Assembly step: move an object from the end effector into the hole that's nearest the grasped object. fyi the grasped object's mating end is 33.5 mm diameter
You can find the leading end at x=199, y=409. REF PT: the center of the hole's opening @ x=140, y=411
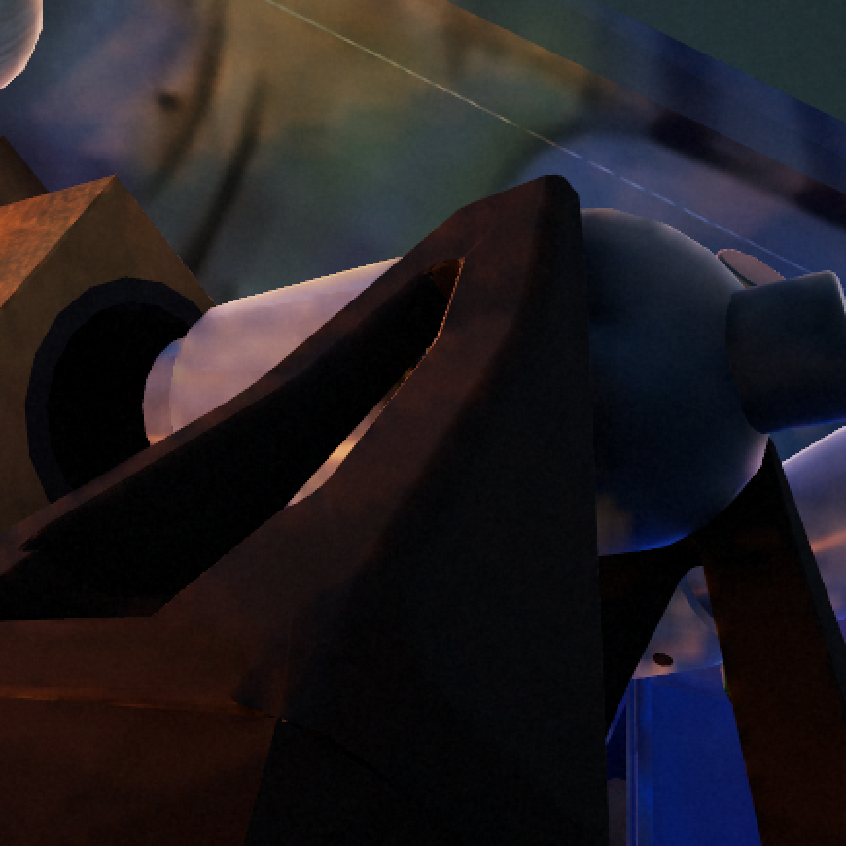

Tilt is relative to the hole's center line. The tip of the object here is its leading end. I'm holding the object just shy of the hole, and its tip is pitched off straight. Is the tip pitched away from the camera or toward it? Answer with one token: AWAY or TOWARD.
TOWARD

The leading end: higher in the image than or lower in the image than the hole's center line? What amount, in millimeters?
Lower, 0.1 mm

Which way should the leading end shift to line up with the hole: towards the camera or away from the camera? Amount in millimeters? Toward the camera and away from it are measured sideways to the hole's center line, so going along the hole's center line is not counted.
Away, 0.3 mm

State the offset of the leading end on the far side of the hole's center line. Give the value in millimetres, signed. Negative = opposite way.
-0.3

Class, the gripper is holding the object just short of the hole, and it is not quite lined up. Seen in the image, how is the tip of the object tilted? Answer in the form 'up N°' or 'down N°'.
down 2°
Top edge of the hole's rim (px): x=137, y=301
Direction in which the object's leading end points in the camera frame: [-0.70, 0.15, 0.69]
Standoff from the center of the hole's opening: 14.4 mm
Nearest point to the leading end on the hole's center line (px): x=201, y=409
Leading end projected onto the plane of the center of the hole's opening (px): x=138, y=412
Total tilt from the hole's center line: 3°
